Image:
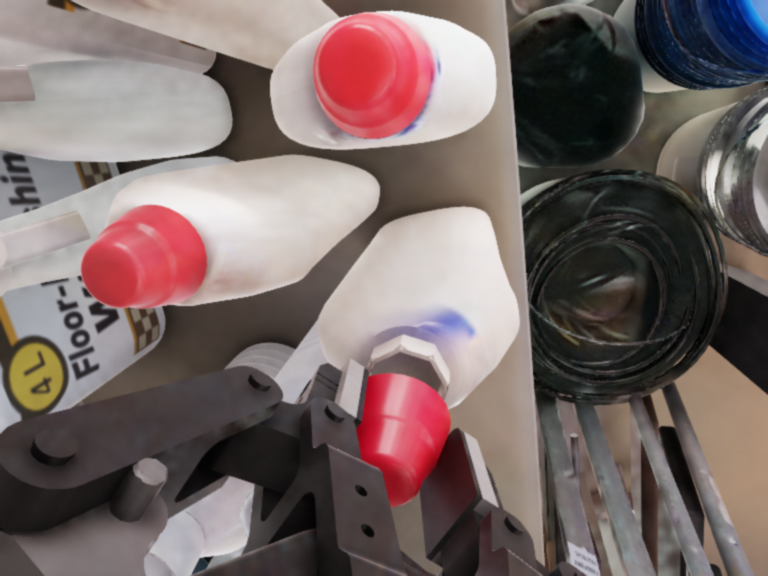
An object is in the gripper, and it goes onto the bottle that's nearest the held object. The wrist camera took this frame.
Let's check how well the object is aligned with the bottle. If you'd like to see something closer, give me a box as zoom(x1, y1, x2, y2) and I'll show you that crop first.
zoom(300, 310, 480, 490)
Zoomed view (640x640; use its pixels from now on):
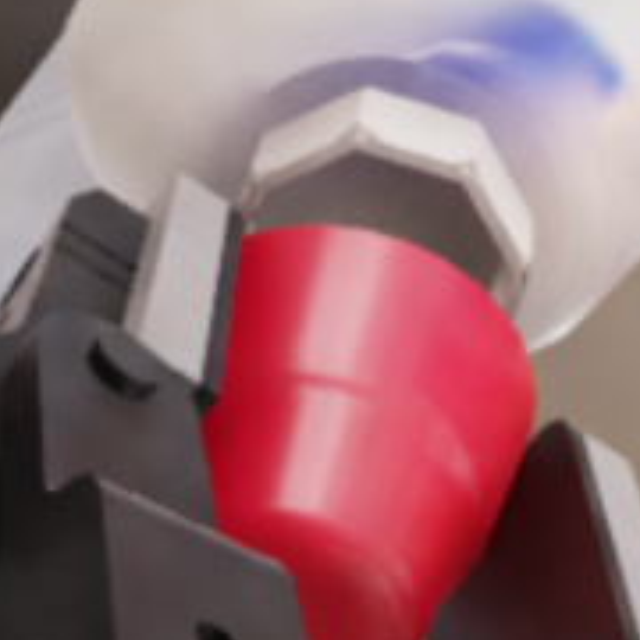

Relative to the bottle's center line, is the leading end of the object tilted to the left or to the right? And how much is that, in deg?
0°

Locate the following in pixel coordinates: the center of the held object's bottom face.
(340, 378)

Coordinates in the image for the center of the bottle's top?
(371, 282)

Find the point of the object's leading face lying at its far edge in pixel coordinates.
(311, 518)

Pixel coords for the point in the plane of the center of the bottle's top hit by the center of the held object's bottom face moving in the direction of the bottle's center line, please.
(345, 351)

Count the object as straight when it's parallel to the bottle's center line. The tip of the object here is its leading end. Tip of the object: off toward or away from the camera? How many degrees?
Toward, 11°

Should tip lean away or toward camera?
away

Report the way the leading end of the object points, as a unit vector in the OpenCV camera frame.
[0.16, -0.46, 0.87]

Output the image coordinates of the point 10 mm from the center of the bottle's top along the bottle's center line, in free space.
(360, 336)

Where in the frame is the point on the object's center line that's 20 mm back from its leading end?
(304, 545)

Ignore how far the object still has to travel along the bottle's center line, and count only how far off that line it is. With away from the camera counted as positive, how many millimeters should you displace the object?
-7.4 mm

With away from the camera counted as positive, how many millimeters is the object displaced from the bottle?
7.4 mm
